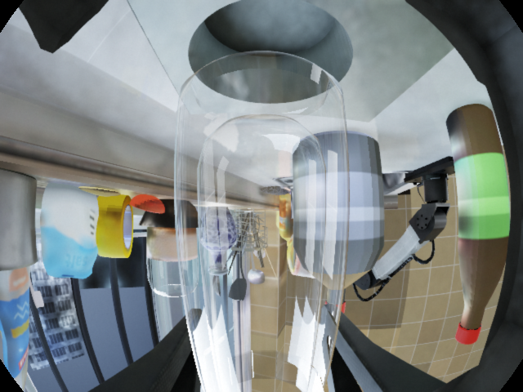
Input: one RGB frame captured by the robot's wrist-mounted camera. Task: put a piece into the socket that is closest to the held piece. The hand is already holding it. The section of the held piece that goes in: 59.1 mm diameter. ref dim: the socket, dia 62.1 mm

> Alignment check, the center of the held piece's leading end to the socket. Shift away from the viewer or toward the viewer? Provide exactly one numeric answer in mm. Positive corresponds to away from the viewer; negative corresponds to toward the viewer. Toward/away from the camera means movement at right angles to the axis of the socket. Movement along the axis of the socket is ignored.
-4.2

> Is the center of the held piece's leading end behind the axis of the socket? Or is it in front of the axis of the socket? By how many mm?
behind, 4.2 mm

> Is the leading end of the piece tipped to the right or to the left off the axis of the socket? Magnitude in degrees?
left, 1°

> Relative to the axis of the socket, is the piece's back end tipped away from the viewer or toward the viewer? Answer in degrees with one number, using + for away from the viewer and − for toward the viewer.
+7

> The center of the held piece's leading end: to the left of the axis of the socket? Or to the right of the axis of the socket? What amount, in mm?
left, 3.8 mm

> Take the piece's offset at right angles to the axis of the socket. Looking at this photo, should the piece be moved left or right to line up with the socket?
It should be moved right.

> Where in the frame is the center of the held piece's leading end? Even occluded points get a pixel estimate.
[260, 91]

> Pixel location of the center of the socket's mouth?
[270, 63]

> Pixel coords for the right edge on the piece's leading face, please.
[330, 93]

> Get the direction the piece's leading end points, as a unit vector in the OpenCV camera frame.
[-0.01, -1.00, -0.02]

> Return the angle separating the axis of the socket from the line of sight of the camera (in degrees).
48°

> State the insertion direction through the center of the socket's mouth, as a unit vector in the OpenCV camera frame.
[0.00, -0.99, 0.10]

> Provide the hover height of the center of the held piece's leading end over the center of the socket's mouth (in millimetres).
10.5 mm

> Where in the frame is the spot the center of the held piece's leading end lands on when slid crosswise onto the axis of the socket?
[271, 84]

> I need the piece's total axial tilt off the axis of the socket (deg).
7°
